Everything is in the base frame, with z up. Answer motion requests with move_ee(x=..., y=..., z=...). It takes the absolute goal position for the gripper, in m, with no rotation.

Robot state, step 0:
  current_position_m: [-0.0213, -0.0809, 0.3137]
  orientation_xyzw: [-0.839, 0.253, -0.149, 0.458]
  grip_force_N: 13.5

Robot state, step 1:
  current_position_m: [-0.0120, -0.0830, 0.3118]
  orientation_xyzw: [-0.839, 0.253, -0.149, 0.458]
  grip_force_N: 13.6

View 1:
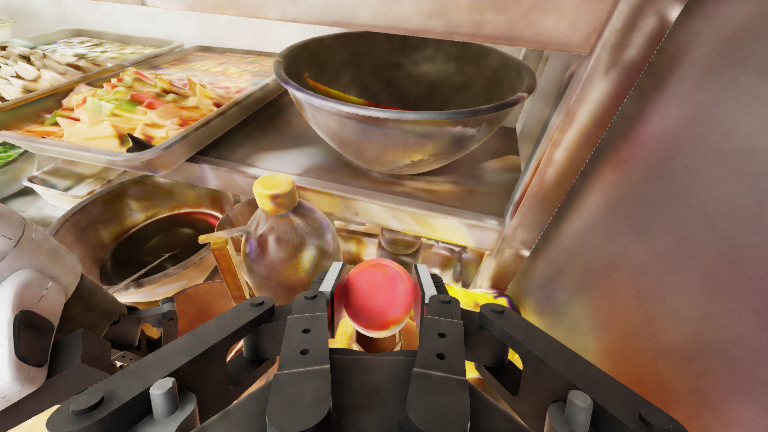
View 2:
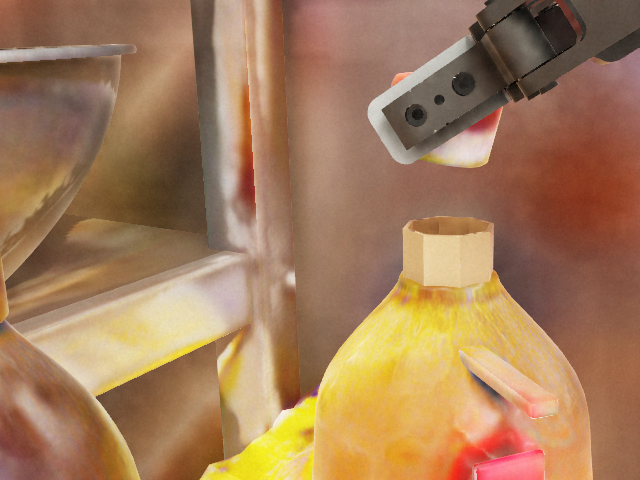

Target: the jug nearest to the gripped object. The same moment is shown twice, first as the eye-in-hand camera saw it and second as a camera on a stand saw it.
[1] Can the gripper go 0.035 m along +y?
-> move_ee(x=-0.0120, y=-0.0480, z=0.3118)

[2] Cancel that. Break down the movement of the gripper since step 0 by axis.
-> [0.0093, -0.0021, -0.0019]

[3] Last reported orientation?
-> [-0.839, 0.253, -0.149, 0.458]
